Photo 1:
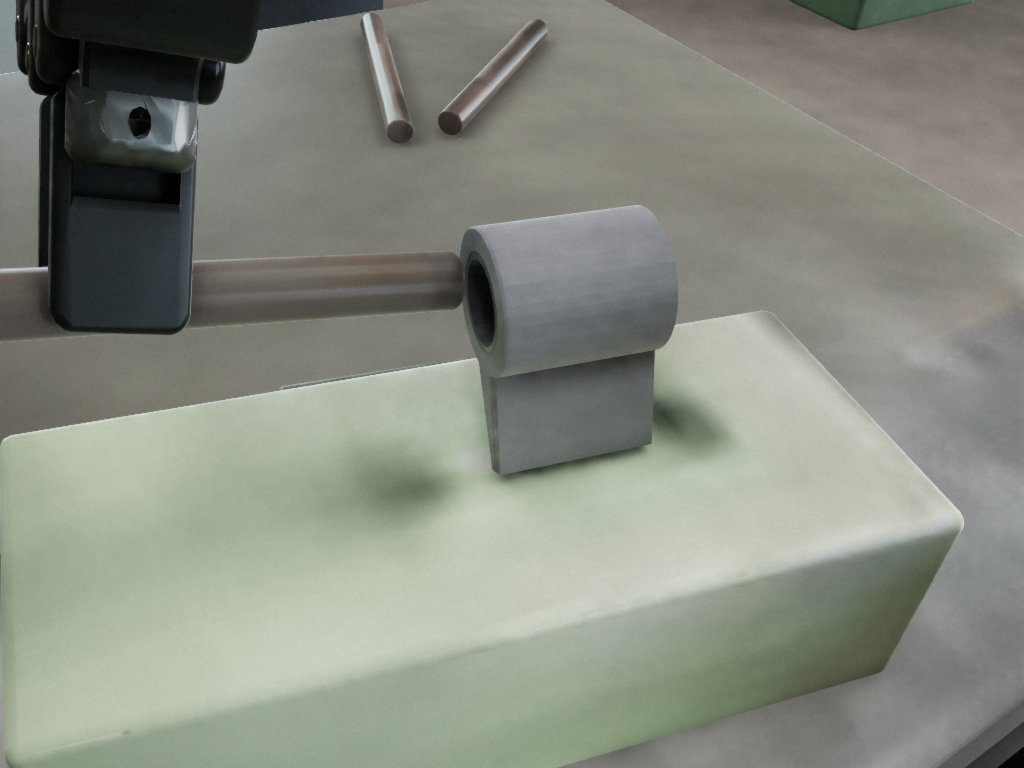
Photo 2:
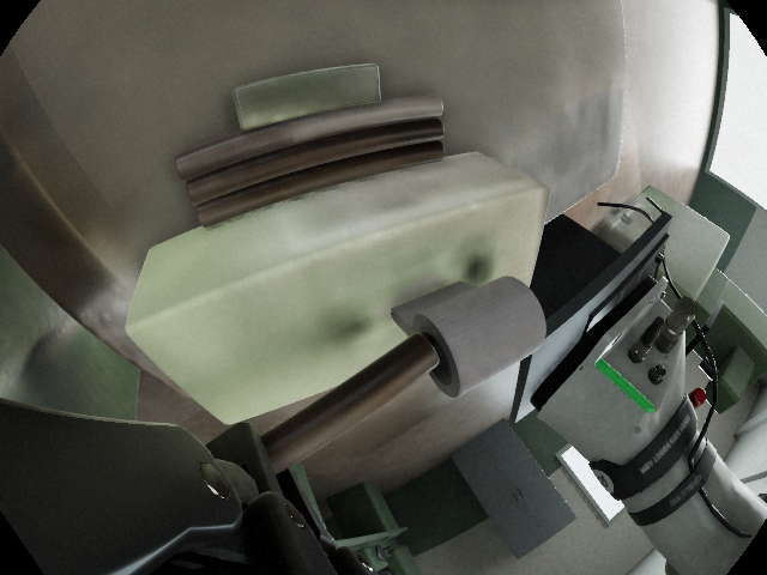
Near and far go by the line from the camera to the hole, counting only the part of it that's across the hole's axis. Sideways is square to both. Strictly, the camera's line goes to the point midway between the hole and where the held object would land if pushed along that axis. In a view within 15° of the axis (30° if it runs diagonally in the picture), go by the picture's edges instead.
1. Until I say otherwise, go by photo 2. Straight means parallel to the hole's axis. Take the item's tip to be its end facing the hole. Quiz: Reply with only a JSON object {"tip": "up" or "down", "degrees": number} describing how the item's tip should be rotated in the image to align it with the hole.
{"tip": "down", "degrees": 12}
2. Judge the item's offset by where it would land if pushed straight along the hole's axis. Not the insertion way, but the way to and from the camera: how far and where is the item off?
7.2 mm too close to the camera
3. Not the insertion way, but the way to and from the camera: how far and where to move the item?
7.2 mm farther from the camera
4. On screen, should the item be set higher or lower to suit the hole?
lower
